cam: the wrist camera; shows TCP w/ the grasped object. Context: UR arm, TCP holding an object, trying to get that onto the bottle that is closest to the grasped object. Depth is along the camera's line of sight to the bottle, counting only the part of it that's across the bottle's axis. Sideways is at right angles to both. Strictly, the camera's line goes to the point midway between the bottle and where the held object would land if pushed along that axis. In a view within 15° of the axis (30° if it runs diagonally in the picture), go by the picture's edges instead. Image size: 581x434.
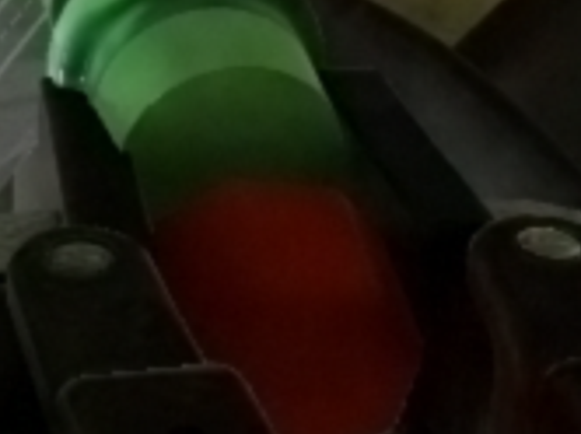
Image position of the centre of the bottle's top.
x=230, y=166

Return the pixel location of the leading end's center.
x=255, y=278

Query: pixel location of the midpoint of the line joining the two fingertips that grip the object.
x=202, y=154

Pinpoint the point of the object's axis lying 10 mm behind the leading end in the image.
x=278, y=359

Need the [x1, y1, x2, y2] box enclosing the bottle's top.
[115, 65, 344, 260]

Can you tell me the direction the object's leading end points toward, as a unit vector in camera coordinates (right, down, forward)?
[-0.02, -0.59, 0.81]

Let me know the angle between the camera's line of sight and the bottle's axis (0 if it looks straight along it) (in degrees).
37°

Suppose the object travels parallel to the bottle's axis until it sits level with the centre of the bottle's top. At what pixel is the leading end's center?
x=233, y=226

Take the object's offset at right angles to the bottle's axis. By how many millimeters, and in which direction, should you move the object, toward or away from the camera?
6.7 mm toward the camera

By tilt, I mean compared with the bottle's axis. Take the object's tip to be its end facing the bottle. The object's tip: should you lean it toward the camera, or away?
away
